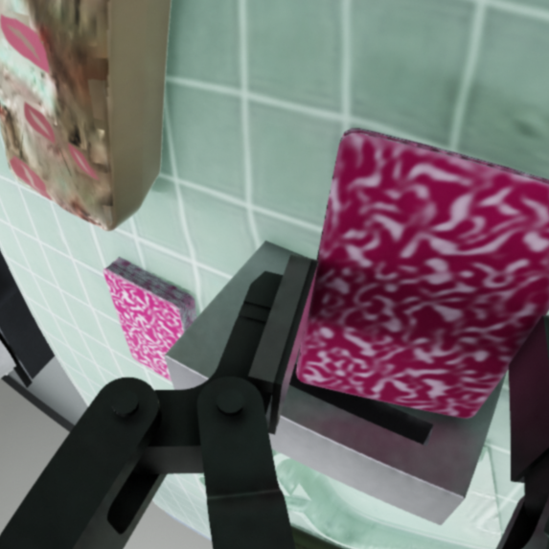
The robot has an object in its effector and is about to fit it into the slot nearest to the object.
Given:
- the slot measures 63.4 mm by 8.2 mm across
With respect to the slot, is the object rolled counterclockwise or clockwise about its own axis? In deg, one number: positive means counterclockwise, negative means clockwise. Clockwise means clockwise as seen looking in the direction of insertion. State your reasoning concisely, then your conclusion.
Across its leading end, its midline runs from [296, 380] to [466, 417]
Matched to the slot, that would run from [304, 362] to [462, 437]
So it's rolled about 15° counterclockwise
Answer: 15

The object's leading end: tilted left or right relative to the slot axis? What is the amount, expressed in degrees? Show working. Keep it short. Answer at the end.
Leading end at [383, 400]
50 mm back along its center line: [430, 295]
If it were straight, that would be at [415, 293]
The difference has a component of 15.0 px right
At about 4.15 px/mm, that's 15.0 / 4.15 = 3.6 mm
Its tail end leans asin(3.6 / 50) = 4° that way, so its leading end points left
Answer: left, 4°
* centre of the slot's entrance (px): [339, 395]
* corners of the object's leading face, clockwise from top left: [298, 377], [466, 415], [466, 420], [296, 383]
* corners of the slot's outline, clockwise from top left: [260, 347], [435, 425], [426, 446], [247, 364]
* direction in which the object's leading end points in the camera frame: [-0.16, 0.70, 0.69]
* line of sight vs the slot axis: 31°
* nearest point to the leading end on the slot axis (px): [340, 390]
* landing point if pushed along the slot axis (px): [381, 405]
